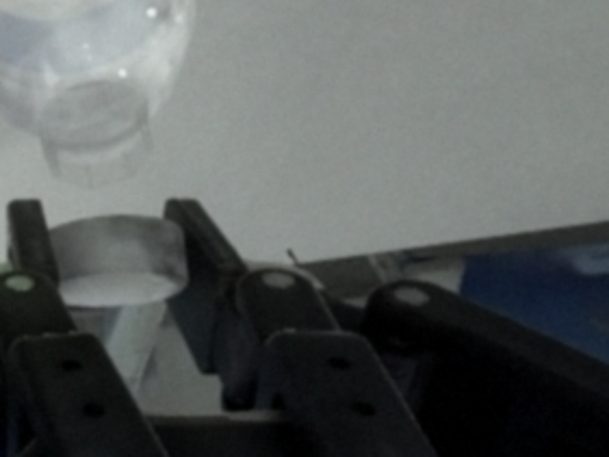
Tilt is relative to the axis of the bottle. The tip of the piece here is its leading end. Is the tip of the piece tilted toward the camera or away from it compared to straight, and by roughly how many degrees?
Toward the camera, 22.6°

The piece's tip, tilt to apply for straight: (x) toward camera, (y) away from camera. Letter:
y

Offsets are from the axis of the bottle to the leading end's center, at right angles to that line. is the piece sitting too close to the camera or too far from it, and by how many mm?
too far from the camera, 4 mm

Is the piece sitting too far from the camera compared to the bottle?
Yes

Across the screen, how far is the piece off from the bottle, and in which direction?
1 mm to the left

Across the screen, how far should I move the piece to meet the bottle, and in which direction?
1 mm to the right

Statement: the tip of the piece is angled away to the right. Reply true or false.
true

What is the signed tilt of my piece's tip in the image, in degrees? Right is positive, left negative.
5.5°

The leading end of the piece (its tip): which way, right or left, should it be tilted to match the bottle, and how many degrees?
Left, 5.5°
